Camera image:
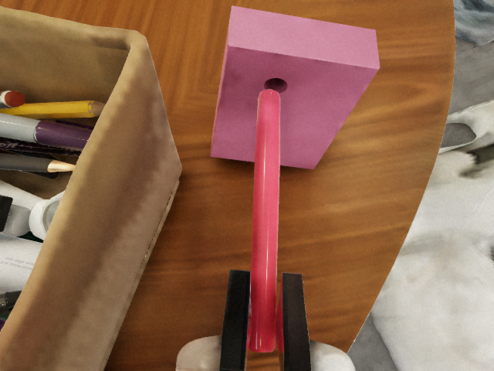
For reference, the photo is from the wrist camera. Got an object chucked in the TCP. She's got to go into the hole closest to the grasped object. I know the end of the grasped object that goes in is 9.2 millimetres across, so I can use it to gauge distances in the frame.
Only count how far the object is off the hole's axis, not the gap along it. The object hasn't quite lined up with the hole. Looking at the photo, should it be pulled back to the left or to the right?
It should be pulled back to the right.
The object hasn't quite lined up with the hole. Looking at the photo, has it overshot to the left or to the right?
It has overshot to the left.
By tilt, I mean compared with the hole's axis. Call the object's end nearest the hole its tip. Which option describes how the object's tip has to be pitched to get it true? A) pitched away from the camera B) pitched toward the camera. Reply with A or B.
A
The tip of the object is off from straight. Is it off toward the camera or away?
toward
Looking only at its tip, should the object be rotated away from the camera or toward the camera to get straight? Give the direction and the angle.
Away from the camera, 11°
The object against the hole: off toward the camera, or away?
toward the camera
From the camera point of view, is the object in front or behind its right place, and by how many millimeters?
In front, 9 mm
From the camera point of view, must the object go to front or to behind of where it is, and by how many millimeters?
To behind, 9 mm
